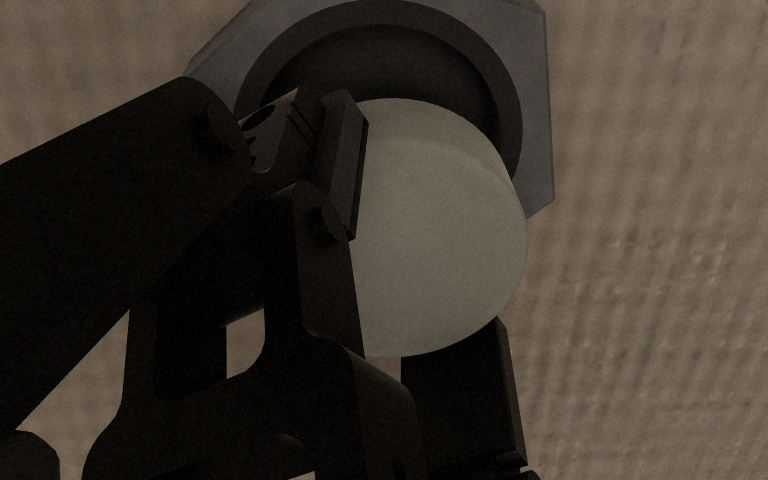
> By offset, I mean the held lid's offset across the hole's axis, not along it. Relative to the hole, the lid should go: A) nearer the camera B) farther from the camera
A
